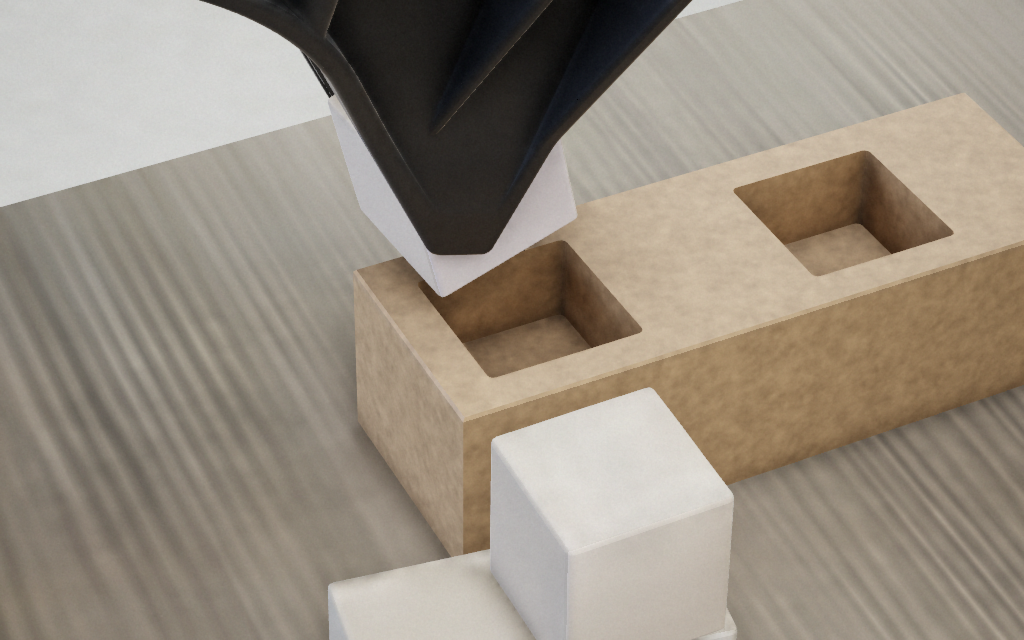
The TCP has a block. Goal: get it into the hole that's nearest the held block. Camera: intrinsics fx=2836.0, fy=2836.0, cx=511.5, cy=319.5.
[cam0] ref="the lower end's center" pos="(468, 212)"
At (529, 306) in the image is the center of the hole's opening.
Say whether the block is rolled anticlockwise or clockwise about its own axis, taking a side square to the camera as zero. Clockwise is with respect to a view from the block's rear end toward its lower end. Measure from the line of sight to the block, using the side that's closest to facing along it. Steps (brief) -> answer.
Across its lower end, its midline runs from (398, 253) to (536, 171)
Square to the camera, that would run from (388, 234) to (547, 190)
So it's rolled about 21° anticlockwise
Answer: anticlockwise

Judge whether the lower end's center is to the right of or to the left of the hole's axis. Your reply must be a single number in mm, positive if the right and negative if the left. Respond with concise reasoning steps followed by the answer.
Lower end at (468, 212), hole at (529, 306)
Gap along the axis ≈ 8.4 mm
Pushed straight in, it lands at (468, 249)
Its miss has a component of 61.5 px to the left
Scale that way ≈ 5.58 px/mm
Offset = 61.5 / 5.58 = 11.0 mm
Answer: -11.0

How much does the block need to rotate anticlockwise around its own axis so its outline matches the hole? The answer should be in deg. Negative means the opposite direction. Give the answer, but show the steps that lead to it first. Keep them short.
Across its lower end, its midline runs from (398, 253) to (536, 171)
Matched to the hole, that would run from (395, 248) to (539, 176)
So it's rolled about 5° anticlockwise
Answer: -5

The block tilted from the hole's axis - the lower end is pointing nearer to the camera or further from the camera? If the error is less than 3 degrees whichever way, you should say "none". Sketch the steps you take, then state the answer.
If it were straight, the block would be seen about 53° from end-on
It's seen about 43° from end-on
Its rear end leans 53 - 43 = 10° nearer to the camera, so its lower end points further from the camera
Answer: further

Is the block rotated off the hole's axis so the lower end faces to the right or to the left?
right

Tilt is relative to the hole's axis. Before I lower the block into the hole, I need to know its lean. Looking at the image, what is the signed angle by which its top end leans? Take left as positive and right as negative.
10°

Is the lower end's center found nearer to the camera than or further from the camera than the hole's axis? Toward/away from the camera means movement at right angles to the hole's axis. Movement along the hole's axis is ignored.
further
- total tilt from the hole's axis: 15 degrees
